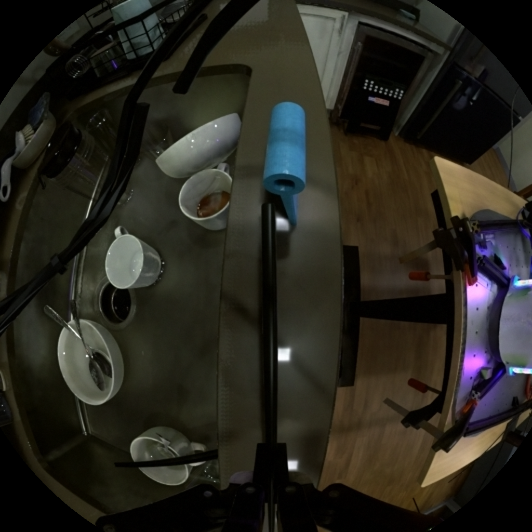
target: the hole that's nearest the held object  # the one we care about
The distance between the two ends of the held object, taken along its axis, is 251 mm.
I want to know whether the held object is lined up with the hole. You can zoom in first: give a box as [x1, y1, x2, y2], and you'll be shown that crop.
[210, 150, 310, 250]
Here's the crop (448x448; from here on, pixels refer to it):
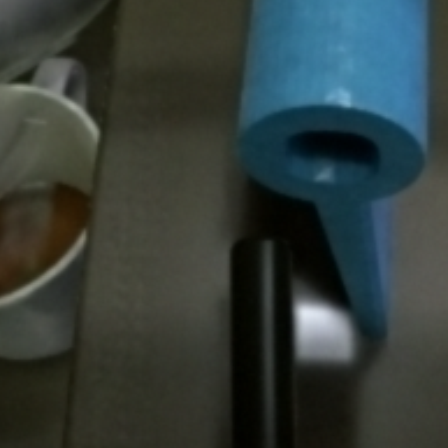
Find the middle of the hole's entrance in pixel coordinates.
(331, 158)
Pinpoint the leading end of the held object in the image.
(260, 244)
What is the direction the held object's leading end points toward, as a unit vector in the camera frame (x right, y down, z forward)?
[-0.01, -0.98, 0.18]
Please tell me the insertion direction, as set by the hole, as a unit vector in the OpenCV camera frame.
[0.09, -0.98, 0.18]
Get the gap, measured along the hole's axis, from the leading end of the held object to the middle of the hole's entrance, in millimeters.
7 mm
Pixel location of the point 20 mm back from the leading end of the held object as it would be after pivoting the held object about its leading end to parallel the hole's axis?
(246, 392)
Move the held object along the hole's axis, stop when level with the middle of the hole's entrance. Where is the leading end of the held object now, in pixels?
(265, 196)
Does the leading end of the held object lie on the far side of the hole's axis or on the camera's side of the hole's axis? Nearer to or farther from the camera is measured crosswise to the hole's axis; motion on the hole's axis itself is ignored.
Far side
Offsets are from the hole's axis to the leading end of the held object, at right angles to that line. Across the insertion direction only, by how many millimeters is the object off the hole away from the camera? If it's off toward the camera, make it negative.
+11 mm
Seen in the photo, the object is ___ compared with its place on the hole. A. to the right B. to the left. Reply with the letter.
B
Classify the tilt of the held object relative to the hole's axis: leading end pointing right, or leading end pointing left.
Left
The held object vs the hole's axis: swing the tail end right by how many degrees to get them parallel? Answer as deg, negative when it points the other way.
-5.8
